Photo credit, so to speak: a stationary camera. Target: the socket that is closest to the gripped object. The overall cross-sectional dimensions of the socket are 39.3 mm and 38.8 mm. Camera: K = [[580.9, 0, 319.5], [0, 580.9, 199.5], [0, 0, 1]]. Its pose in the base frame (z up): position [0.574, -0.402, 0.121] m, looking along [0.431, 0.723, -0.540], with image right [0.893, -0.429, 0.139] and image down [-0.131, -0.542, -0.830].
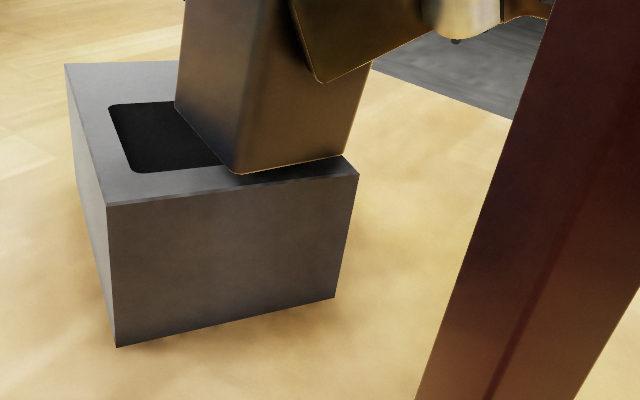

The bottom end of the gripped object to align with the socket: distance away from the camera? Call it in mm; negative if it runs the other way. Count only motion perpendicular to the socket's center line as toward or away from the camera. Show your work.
Leading end at (259, 129), socket at (191, 130)
Gap along the axis ≈ 4.2 mm
Pushed straight in, it lands at (257, 143)
Its miss has a component of 8.0 px closer to the camera
Scale that way ≈ 1.69 px/mm
Offset = 8.0 / 1.69 = 4.7 mm
Answer: 4.7
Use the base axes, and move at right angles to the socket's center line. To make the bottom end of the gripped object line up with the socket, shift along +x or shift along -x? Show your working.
Move right ≈ -18.3 mm, along [0.94, -0.33, 0.00]
Move farther from the camera ≈ 4.7 mm, along [0.33, 0.94, 0.00]
x: -18.3 × 0.94 + 4.7 × 0.33 = -15.7 mm
Answer: -x
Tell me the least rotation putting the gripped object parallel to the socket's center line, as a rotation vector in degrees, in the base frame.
[-5, -4, 0]
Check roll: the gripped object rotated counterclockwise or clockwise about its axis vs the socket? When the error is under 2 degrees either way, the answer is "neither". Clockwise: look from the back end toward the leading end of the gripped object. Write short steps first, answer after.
Across its leading end, its midline runs from (199, 138) to (311, 122)
Matched to the socket, that would run from (195, 131) to (316, 128)
So it's rolled about 11° counterclockwise
Answer: counterclockwise
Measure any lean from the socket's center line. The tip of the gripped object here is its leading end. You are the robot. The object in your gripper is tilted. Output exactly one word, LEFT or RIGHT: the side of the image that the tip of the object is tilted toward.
LEFT
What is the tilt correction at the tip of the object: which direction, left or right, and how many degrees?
Right, 5°
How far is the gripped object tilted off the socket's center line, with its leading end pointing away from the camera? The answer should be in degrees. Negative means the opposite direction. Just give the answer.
3
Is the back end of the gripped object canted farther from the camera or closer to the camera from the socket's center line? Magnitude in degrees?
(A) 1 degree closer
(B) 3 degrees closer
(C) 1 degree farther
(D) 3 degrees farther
B
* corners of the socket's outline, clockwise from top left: (106, 104), (235, 97), (282, 158), (132, 174)
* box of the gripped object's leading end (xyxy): [170, 93, 348, 177]
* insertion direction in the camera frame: [-0.14, 0.83, 0.54]
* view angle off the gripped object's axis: 61 degrees
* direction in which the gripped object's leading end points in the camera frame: [-0.23, 0.79, 0.57]
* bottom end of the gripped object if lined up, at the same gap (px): (191, 116)
